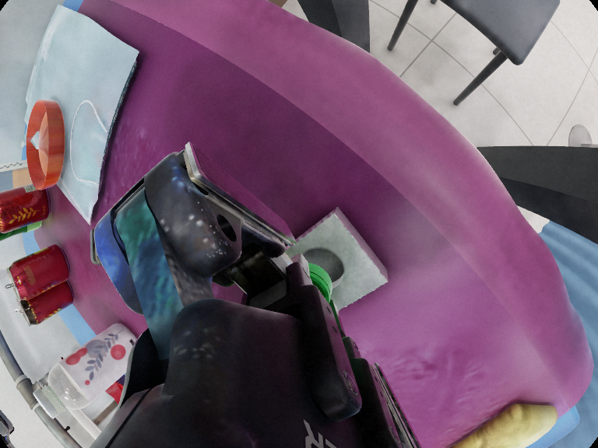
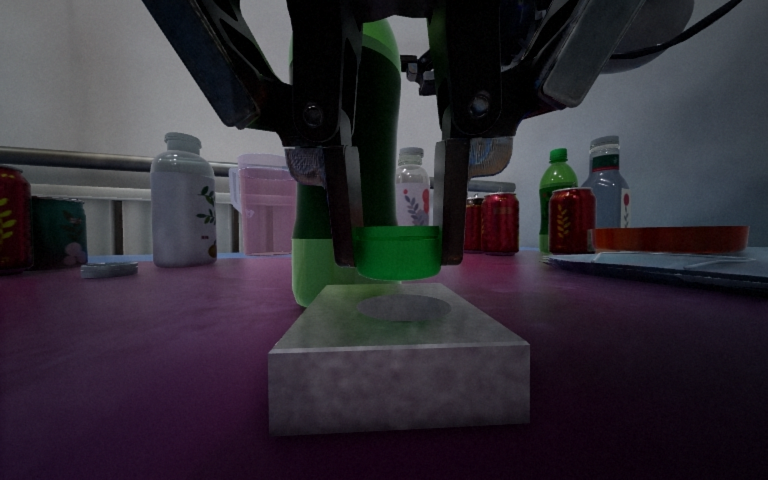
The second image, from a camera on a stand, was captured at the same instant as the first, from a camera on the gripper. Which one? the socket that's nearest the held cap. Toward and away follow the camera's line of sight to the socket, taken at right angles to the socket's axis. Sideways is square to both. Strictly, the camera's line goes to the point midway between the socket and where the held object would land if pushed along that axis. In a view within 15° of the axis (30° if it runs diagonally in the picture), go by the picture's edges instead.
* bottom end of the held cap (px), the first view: (308, 283)
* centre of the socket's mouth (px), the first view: (319, 270)
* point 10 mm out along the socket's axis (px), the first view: (316, 277)
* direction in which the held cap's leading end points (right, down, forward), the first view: [0.24, -0.26, 0.93]
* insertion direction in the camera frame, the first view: [0.27, -0.27, 0.93]
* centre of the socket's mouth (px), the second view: (403, 305)
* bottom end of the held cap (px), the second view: (398, 273)
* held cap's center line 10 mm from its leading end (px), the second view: (397, 245)
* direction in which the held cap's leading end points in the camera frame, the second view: [0.02, 1.00, 0.04]
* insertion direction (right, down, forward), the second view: [0.01, 1.00, 0.02]
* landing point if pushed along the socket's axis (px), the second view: (398, 299)
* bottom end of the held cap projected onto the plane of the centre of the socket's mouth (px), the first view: (311, 276)
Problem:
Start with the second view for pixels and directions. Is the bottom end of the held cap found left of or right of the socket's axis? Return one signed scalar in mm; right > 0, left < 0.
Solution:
-2
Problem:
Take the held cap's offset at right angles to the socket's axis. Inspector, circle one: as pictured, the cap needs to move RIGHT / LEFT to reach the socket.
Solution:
Right
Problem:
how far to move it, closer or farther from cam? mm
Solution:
closer, 7 mm
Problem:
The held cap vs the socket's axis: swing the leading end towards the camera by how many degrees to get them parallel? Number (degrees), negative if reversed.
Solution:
1
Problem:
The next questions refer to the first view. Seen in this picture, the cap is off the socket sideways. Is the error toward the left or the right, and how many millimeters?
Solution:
Toward the left, 3 mm
